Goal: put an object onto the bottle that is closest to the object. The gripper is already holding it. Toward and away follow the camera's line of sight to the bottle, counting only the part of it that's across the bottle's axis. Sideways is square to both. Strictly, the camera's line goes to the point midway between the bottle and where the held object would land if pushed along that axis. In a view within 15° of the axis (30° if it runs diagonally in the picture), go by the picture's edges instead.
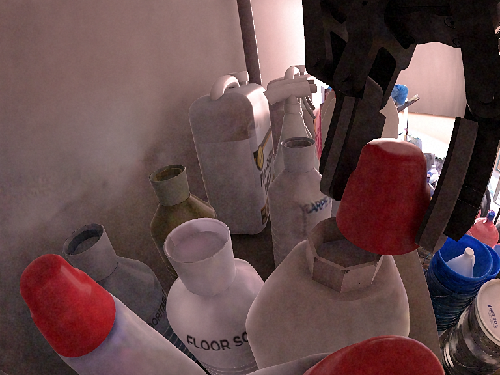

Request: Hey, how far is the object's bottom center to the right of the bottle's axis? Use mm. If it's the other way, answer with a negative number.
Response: 11.2

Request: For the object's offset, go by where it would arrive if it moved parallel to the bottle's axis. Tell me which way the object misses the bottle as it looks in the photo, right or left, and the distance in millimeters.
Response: Right, 11.2 millimeters

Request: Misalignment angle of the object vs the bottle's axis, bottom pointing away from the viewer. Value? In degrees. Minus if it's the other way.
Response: 1

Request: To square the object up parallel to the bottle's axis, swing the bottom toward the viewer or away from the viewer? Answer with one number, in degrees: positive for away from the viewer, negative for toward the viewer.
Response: -1

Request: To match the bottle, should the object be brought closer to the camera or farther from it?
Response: Closer

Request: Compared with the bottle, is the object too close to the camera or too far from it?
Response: Too far

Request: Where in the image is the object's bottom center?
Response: (382, 221)

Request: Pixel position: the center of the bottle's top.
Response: (347, 239)

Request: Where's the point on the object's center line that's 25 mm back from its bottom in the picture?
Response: (394, 156)

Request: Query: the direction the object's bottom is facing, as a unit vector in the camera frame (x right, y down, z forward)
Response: [0.13, 0.86, 0.49]

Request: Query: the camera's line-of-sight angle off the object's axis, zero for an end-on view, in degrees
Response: 53°

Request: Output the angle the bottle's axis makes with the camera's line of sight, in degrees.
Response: 49°

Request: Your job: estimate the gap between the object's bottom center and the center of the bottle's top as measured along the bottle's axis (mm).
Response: 2.9 mm

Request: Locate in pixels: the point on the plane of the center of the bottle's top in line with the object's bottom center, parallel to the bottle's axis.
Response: (381, 228)

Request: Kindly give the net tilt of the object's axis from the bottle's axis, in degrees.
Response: 1°
